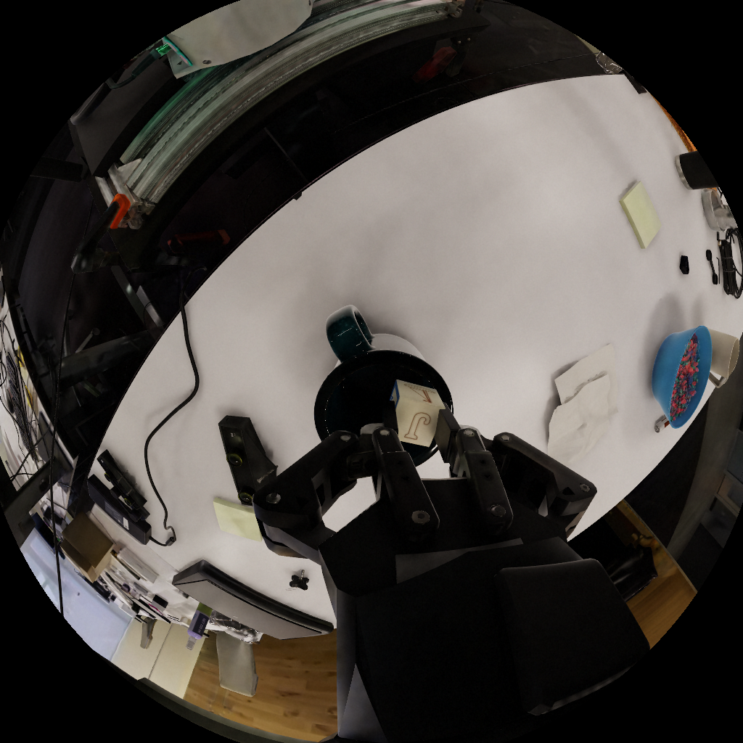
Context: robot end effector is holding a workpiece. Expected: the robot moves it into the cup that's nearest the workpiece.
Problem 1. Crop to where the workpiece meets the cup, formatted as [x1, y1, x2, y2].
[290, 240, 570, 520]
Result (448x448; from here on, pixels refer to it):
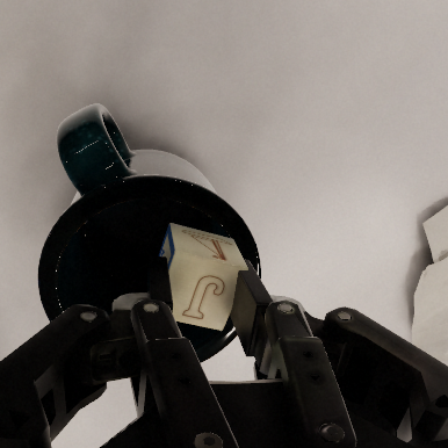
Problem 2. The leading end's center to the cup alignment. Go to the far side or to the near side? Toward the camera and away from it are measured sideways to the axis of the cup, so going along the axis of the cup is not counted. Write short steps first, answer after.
Leading end at (191, 260), cup at (150, 288)
Gap along the axis ≈ 0.6 mm
Pushed straight in, it lands at (191, 259)
Its miss has a component of 21.8 px to the near side
Scale that way ≈ 1.99 px/mm
Offset = 21.8 / 1.99 = 11.0 mm
=> Far side
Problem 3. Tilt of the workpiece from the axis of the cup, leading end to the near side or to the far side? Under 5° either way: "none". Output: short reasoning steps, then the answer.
If it were straight, the workpiece would be seen about 26° from end-on
It's seen about 26° from end-on
Its tail end leans 26 - 26 = 0°
=> none
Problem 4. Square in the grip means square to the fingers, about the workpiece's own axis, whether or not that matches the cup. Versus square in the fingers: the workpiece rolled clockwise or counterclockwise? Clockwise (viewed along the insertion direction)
Clockwise
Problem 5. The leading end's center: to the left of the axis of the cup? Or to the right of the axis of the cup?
Right
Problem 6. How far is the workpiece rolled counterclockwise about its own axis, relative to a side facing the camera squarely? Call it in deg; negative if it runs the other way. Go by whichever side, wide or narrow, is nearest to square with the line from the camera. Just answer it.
-31
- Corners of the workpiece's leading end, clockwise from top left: (169, 221), (234, 238), (212, 295), (150, 280)
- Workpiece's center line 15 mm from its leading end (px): (195, 275)
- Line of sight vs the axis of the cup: 29°
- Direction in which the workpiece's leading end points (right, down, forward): [0.02, -0.32, 0.95]
